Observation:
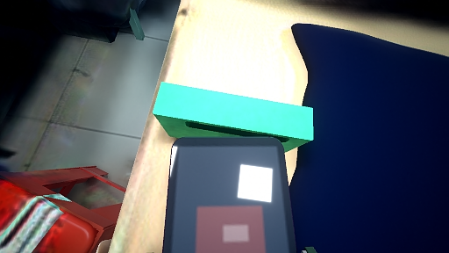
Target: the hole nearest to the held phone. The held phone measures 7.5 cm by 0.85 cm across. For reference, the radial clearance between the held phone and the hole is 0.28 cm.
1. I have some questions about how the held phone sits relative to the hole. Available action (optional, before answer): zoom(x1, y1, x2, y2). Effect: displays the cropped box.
zoom(110, 13, 350, 253)
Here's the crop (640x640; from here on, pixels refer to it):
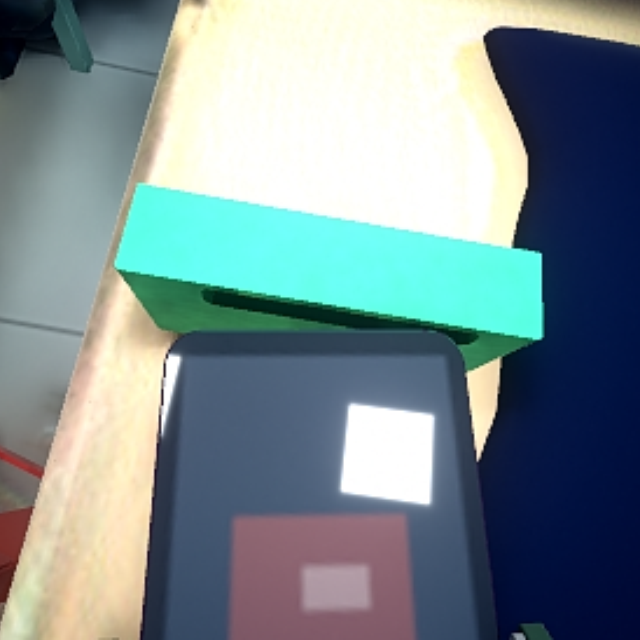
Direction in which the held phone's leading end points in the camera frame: [-0.01, -0.93, 0.36]
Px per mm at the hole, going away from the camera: 1.0
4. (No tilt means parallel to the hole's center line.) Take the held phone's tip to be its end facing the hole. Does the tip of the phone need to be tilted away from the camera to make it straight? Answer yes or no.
no
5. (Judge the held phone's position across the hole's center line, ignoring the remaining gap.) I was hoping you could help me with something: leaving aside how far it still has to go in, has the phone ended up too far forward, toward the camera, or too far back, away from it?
forward
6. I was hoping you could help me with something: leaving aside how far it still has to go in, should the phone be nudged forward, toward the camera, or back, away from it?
back
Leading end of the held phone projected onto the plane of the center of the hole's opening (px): (319,298)
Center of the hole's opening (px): (339,318)
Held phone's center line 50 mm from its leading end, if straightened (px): (284,543)
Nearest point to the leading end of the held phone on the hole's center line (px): (335,349)
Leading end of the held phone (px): (315,331)
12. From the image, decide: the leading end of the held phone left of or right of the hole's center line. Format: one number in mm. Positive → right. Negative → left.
-6.2
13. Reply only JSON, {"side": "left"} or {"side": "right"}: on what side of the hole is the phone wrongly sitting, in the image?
{"side": "left"}
